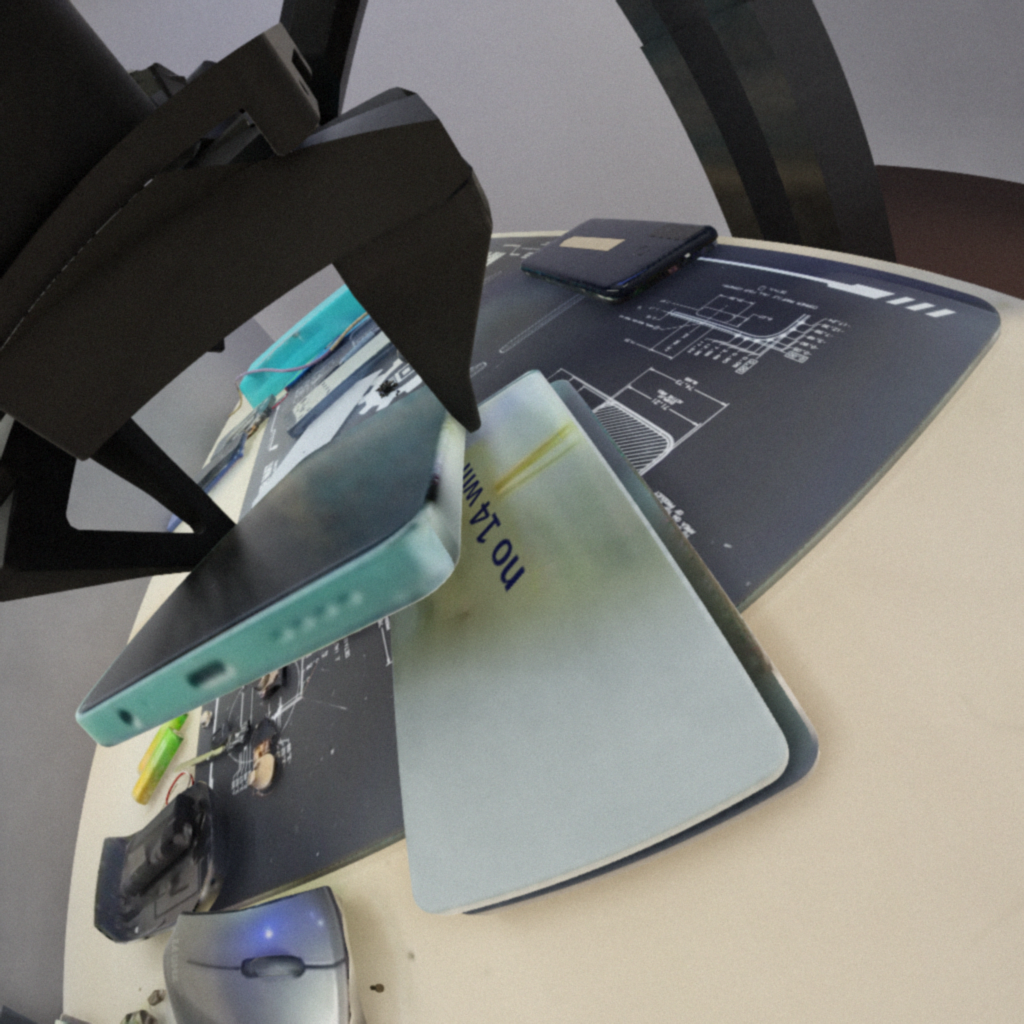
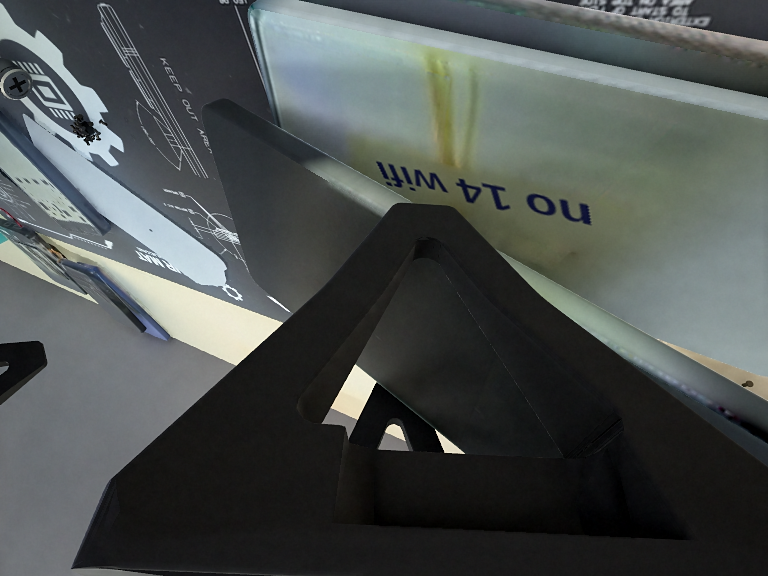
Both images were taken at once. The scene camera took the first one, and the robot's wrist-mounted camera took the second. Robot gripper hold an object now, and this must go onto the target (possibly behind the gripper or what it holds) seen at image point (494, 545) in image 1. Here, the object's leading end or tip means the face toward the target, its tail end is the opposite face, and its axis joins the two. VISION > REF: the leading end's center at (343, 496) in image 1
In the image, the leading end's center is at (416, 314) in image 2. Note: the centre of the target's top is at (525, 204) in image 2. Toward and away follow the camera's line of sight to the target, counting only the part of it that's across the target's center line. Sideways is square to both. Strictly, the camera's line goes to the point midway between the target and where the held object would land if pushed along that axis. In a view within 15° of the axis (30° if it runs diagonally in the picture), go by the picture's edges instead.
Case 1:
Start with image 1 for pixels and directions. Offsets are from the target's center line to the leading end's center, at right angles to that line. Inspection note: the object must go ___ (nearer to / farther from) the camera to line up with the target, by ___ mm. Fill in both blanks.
Nearer to, 28.0 mm
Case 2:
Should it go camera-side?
Yes.
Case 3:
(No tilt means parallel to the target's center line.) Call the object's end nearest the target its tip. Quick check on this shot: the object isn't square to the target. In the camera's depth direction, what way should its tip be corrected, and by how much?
Away from the camera, 11.3°
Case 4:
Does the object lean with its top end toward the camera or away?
away
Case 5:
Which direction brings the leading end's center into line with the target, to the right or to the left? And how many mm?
19.9 mm right
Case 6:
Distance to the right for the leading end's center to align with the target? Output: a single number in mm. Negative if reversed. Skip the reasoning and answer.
+19.9
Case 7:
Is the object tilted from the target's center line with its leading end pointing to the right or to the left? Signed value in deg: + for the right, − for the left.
-11.2
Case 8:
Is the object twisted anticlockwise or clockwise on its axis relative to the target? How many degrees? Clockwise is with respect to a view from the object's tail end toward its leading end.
0.2 degrees clockwise
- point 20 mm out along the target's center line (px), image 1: (450, 495)
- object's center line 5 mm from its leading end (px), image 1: (334, 481)
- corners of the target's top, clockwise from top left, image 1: (386, 466), (536, 365), (801, 760), (410, 917)
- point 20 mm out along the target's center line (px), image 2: (504, 255)
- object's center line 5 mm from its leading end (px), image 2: (406, 323)
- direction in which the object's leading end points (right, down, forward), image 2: [0.65, -0.55, 0.52]
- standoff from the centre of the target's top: 28.2 mm
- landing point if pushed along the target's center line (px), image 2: (449, 250)
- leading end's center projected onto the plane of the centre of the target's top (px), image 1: (406, 556)
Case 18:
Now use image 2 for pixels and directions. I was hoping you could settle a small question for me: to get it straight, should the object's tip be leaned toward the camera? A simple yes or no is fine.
Yes
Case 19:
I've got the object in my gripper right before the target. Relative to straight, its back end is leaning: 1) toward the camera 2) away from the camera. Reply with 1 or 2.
1
